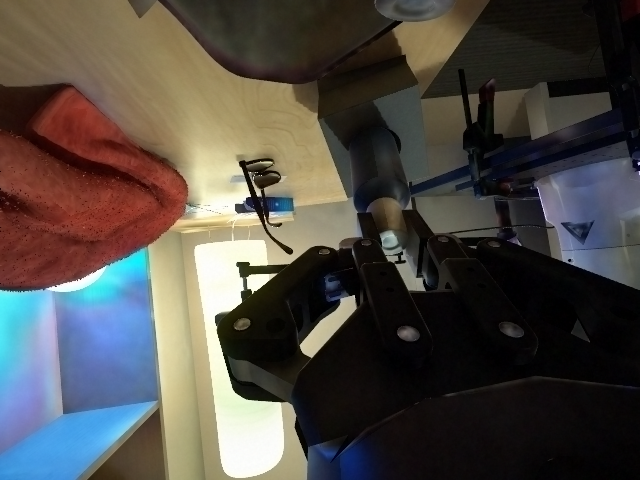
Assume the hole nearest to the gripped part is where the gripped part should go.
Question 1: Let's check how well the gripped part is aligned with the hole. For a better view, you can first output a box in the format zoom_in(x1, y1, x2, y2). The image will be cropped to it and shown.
zoom_in(280, 70, 490, 280)
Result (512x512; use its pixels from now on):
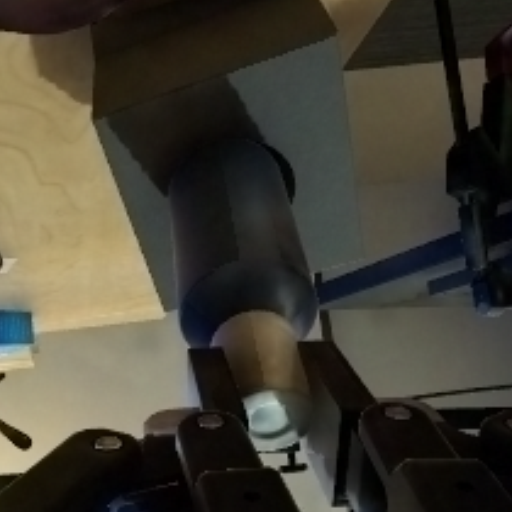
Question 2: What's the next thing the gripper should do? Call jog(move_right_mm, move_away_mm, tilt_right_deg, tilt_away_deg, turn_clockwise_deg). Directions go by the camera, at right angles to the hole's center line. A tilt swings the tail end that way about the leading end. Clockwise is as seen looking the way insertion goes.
jog(2.9, 5.8, -1, 1, 0)
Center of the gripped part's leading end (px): (223,187)
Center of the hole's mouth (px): (234,196)
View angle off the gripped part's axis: 29.0°
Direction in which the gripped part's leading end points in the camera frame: [0.01, -0.71, 0.70]
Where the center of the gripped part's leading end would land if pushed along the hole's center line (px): (222,182)
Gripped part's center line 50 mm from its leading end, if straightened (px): (241,280)
